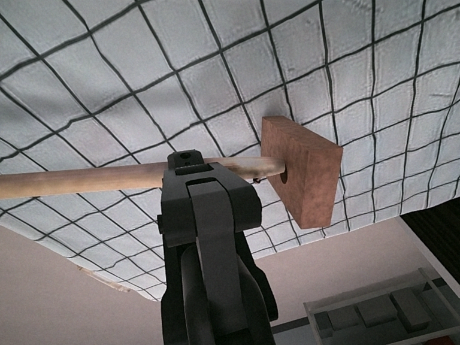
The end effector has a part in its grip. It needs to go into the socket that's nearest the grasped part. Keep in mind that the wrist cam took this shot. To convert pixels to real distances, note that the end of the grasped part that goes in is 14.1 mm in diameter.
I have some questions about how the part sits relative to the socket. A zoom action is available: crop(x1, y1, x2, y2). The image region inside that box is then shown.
crop(230, 110, 330, 210)
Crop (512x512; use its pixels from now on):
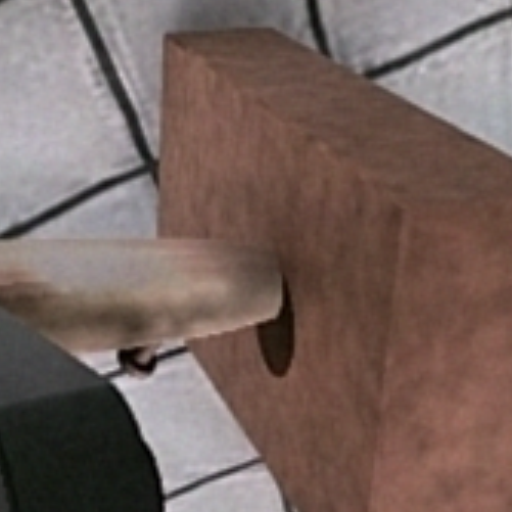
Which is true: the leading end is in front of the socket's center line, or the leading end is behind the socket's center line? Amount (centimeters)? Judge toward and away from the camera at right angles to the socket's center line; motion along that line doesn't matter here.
0.5 cm in front
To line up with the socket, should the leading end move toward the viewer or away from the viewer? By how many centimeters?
0.5 cm away
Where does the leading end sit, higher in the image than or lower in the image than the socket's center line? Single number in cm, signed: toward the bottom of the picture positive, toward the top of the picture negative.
-0.6
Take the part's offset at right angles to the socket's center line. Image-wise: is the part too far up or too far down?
Too far up
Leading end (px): x=270, y=281
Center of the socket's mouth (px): x=273, y=320
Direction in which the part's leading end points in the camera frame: [0.99, -0.08, 0.11]
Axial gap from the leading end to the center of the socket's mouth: 0.2 cm
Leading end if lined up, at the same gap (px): x=262, y=321
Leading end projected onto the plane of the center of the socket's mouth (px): x=282, y=280
